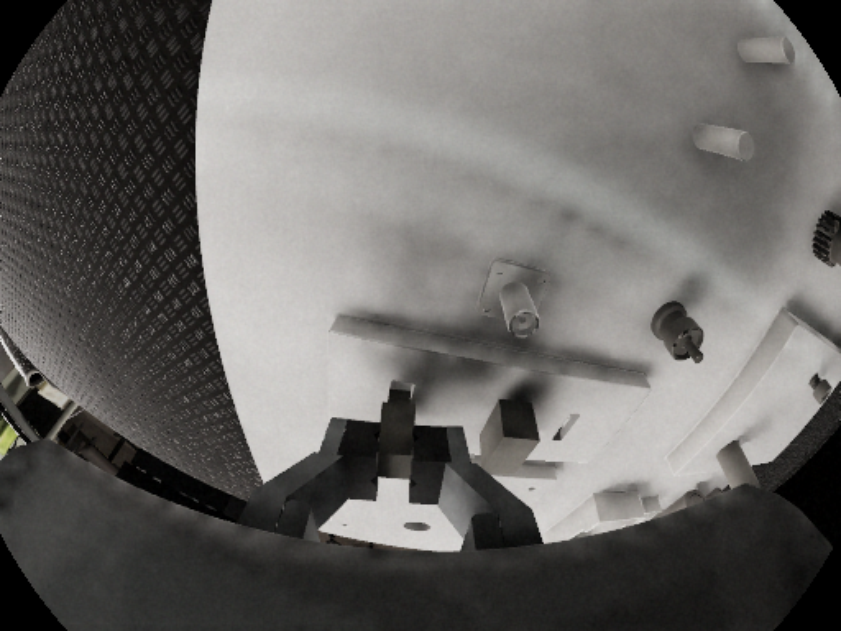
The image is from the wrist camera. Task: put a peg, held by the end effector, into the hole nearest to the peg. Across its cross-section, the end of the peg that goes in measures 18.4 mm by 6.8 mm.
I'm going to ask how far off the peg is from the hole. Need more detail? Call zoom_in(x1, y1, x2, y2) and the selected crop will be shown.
zoom_in(300, 330, 490, 520)
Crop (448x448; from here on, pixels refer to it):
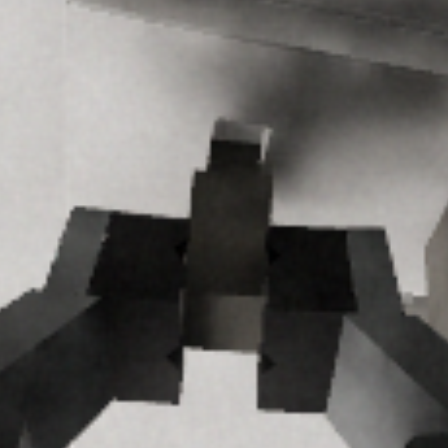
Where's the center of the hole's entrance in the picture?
x=233, y=169
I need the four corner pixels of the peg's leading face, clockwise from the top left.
x=210, y=139, x=261, y=143, x=252, y=246, x=206, y=242
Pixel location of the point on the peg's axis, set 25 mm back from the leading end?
x=222, y=320
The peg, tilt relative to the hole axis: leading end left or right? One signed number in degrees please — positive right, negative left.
-3
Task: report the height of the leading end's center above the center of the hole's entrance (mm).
3 mm
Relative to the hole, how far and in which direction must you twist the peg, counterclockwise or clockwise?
Twist it 6° clockwise.
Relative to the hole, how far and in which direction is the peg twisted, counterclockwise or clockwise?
It's twisted 6° counterclockwise.
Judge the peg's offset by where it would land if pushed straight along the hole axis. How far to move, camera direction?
2 mm toward the camera.
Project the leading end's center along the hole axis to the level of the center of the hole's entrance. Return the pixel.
x=235, y=177
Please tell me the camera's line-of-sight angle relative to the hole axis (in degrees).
49°
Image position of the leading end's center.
x=232, y=195
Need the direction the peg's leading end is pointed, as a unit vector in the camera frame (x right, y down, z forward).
[-0.01, -0.33, 0.94]
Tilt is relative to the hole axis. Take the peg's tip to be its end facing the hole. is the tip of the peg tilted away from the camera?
yes
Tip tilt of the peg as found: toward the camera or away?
As found, the tip is tilted 14° away from the camera.
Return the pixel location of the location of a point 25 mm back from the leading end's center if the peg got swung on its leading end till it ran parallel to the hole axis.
x=207, y=348
